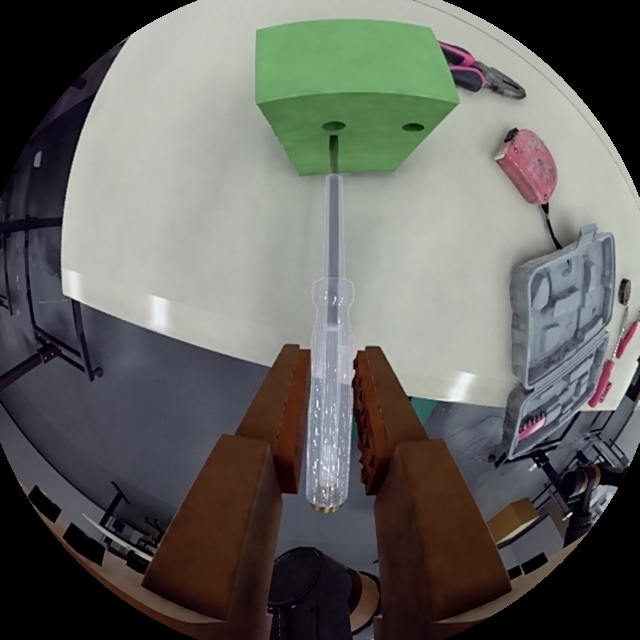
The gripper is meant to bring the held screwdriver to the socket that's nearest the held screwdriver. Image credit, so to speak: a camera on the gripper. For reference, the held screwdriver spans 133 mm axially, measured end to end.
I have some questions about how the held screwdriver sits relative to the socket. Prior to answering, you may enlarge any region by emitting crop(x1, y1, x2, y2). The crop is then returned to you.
crop(280, 90, 390, 200)
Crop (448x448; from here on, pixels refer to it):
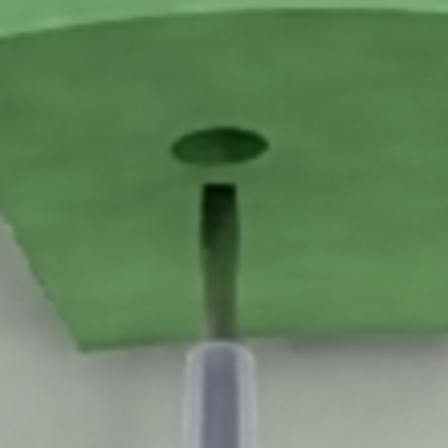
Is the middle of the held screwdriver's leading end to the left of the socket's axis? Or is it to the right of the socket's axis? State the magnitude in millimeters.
0.4 mm left
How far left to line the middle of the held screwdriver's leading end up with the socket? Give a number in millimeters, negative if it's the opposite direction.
-0.4
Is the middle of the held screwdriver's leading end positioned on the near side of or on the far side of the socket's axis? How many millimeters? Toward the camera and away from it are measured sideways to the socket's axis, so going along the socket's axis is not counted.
5.0 mm to the far side
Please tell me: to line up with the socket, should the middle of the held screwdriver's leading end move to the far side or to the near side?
Near side
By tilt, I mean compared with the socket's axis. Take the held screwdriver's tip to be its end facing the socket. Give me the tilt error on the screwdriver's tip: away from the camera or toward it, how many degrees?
Away from the camera, 23°
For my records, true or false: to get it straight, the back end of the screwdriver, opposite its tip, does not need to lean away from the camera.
False
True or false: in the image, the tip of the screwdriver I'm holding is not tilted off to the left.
True
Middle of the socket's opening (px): (218, 147)
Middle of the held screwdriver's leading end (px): (219, 184)
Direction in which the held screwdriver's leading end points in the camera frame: [0.02, -1.00, 0.07]
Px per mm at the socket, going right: 11.1
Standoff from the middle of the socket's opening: 1.7 mm
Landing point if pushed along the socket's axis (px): (217, 170)
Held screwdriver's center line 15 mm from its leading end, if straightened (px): (234, 321)
